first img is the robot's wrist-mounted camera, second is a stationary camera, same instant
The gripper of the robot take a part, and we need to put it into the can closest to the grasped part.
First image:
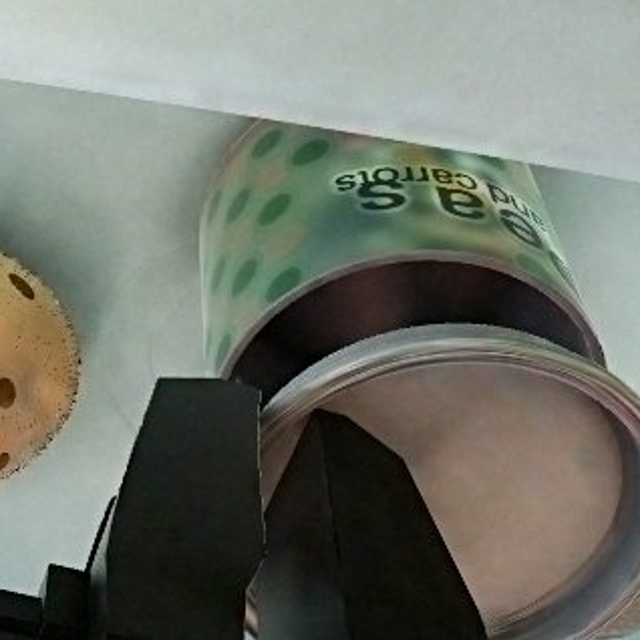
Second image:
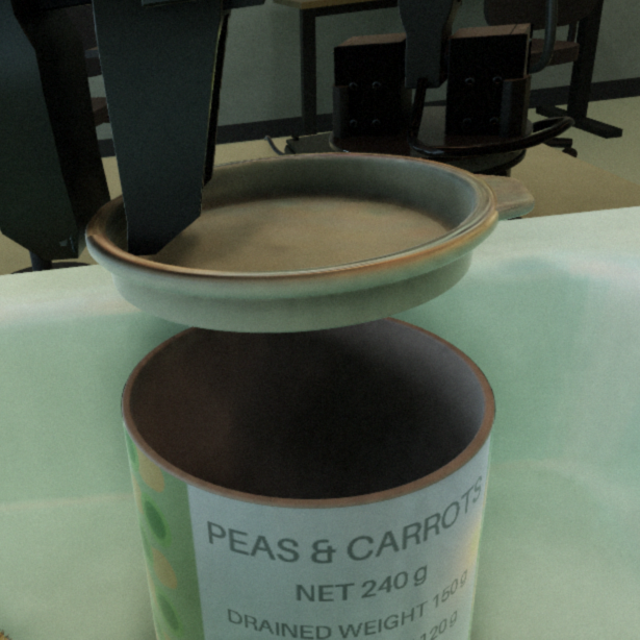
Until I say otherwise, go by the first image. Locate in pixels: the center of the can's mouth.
(409, 422)
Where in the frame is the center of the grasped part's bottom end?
(434, 492)
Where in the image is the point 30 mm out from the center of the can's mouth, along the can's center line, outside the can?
(438, 558)
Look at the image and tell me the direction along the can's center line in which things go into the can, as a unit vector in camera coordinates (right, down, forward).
[-0.07, -0.64, 0.77]
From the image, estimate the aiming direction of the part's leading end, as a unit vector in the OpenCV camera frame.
[-0.06, -0.62, 0.78]
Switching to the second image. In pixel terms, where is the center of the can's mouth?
(297, 383)
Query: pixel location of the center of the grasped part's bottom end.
(282, 254)
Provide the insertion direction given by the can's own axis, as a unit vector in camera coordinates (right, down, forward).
[0.12, 0.90, 0.42]
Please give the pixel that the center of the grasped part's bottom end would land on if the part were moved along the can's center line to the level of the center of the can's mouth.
(286, 368)
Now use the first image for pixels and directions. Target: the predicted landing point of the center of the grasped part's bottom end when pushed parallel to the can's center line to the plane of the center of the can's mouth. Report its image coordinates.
(412, 395)
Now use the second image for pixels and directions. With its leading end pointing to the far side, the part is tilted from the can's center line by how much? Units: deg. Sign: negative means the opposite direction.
-1
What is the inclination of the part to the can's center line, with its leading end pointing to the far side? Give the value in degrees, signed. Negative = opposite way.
-1
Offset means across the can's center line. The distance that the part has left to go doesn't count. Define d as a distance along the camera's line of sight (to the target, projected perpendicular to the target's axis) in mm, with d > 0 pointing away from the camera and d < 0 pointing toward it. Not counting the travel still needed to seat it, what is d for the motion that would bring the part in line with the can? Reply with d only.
-5.2
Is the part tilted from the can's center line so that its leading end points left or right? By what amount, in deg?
Right, 1°
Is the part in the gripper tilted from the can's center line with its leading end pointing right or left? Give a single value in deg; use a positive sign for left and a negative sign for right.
-1
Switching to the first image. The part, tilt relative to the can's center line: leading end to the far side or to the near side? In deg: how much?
Far side, 1°
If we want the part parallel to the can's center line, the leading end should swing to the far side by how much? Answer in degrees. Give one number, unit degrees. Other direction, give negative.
-1
